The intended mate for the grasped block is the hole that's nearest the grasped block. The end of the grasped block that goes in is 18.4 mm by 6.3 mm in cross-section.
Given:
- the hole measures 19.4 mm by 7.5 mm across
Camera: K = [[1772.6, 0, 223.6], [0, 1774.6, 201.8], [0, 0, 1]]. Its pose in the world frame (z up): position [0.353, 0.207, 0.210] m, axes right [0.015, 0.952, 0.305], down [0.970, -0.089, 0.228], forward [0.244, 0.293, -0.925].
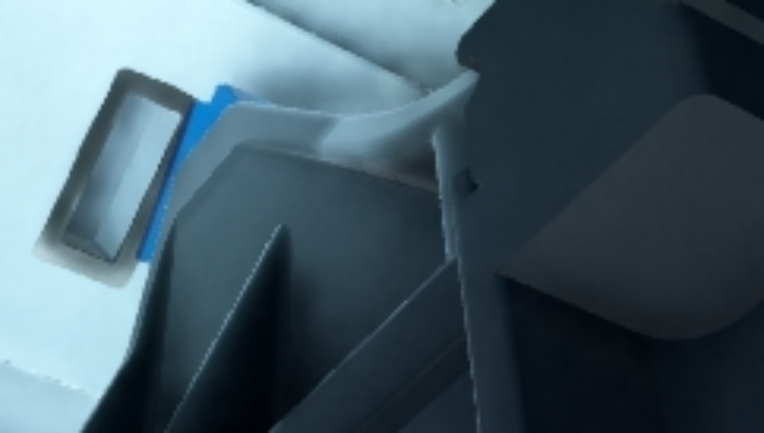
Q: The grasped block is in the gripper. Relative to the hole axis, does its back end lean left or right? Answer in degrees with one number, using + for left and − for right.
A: -4.9

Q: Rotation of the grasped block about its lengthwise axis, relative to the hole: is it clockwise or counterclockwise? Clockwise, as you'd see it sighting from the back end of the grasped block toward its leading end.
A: Counterclockwise

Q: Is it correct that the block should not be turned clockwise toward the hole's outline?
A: No

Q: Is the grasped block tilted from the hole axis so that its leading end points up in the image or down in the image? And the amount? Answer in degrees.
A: 10.3 degrees down

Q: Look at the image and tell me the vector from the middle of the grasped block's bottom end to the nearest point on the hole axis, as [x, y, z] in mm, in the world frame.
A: [1.1, -4.4, 0.0]

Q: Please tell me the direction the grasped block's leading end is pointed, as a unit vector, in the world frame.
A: [0.18, -0.09, -0.98]

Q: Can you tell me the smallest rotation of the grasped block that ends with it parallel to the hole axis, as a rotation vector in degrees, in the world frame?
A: [5, 10, 0]

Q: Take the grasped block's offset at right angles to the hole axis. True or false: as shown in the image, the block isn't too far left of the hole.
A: True

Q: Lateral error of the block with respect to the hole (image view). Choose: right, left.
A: Right

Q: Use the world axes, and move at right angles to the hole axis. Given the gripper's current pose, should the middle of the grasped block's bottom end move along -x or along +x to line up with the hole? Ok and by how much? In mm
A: 1 mm +x

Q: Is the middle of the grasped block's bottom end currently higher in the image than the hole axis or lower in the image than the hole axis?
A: Higher

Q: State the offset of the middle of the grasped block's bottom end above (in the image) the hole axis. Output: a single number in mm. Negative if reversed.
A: 1
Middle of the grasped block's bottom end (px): [187, 189]
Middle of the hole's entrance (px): [122, 178]
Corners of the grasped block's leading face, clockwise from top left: [190, 101], [239, 122], [184, 277], [134, 258]
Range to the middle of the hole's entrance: 20.6 cm
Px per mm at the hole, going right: 8.4
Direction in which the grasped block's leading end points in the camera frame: [-0.38, -0.04, 0.92]
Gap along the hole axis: 12 mm
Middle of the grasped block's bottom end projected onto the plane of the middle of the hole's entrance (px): [158, 166]
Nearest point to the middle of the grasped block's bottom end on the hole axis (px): [149, 202]
